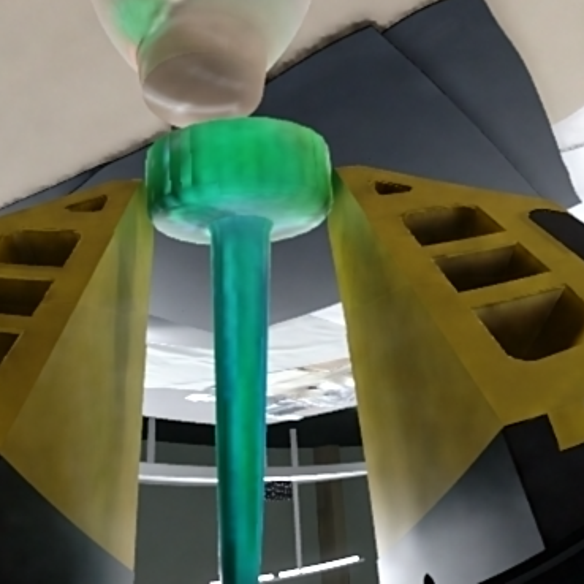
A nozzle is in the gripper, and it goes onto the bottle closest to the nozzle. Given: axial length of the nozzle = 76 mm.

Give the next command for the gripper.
Swing the nozzle's back end 9.6° toward the camera, pivoting on its leading end. Shift the nozzle 6.2 mm left and 2.5 mm away from the camera. Then guide it straight on.
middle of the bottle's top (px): x=202, y=94
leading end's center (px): x=237, y=156
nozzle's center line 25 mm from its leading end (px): x=243, y=294
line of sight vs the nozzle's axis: 65.7°
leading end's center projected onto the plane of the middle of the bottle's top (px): x=233, y=85
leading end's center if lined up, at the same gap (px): x=202, y=164
